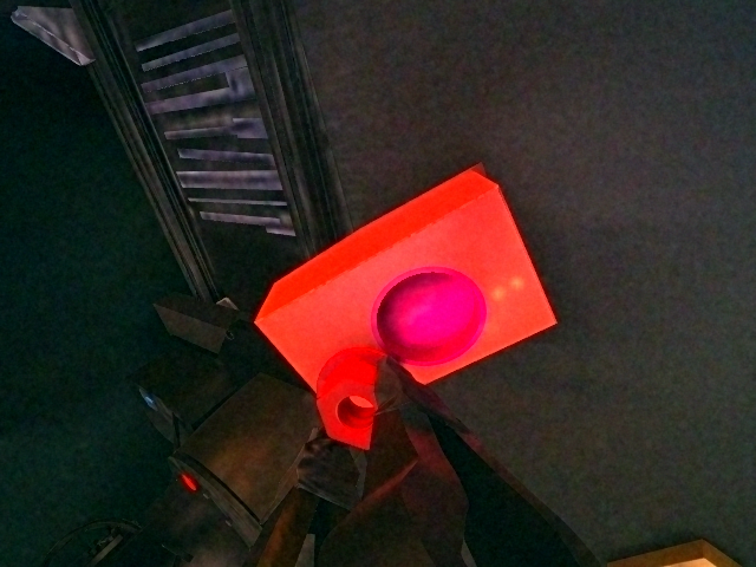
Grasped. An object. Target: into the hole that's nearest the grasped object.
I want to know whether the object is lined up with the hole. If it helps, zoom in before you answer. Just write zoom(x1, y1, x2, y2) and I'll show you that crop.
zoom(230, 220, 570, 560)
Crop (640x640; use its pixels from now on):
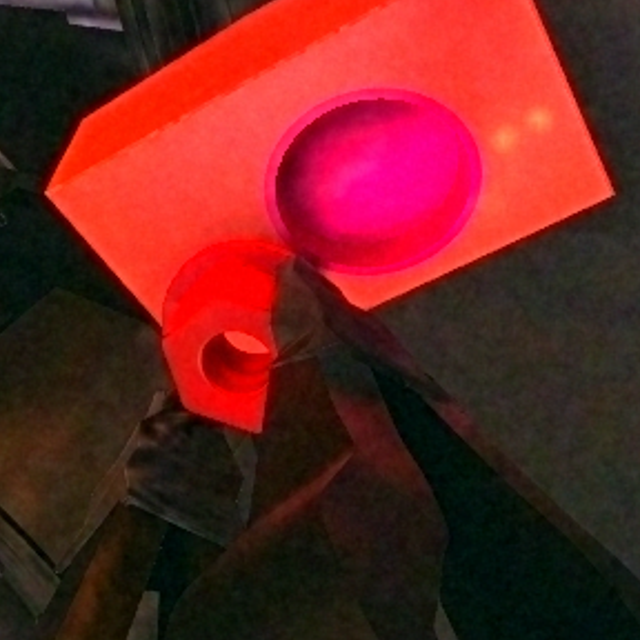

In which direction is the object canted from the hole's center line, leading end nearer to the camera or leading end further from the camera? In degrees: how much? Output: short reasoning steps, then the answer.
Leading end at (253, 322)
10 mm back along its center line: (241, 353)
If it were straight, that would be at (253, 363)
The difference has a component of 9.4 px nearer to the camera
At about 4.3 px/mm, that's 9.4 / 4.3 = 2.2 mm
Its back end leans asin(2.2 / 10) = 13° that way, so its leading end points further from the camera
Answer: 13° further

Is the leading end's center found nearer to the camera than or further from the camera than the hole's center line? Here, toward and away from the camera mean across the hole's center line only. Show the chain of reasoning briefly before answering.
Leading end at (253, 322), hole at (373, 188)
Gap along the axis ≈ 13.6 mm
Pushed straight in, it lands at (252, 276)
Its miss has a component of 72.0 px further from the camera
Scale that way ≈ 4.11 px/mm
Offset = 72.0 / 4.11 = 17.5 mm
Answer: further

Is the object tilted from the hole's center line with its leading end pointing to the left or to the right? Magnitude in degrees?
10° right
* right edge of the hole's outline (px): (470, 175)
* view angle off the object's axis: 33°
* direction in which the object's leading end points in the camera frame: [0.17, -0.24, 0.95]
